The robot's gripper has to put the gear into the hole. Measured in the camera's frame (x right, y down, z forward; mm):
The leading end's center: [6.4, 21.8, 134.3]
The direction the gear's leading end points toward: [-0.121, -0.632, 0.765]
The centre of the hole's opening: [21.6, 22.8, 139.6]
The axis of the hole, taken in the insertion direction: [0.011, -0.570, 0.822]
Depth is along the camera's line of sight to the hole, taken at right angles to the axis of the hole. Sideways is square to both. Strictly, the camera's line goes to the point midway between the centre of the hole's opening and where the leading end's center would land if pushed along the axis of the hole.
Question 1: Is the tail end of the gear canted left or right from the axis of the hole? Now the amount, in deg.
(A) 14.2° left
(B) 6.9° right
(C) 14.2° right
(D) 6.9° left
B
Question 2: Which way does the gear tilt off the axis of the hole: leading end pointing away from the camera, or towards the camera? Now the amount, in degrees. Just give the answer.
5.8° towards
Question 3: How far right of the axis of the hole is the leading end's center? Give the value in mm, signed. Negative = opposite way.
-14
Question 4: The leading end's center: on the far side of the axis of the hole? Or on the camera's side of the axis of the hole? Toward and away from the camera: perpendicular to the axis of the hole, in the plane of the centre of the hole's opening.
camera's side
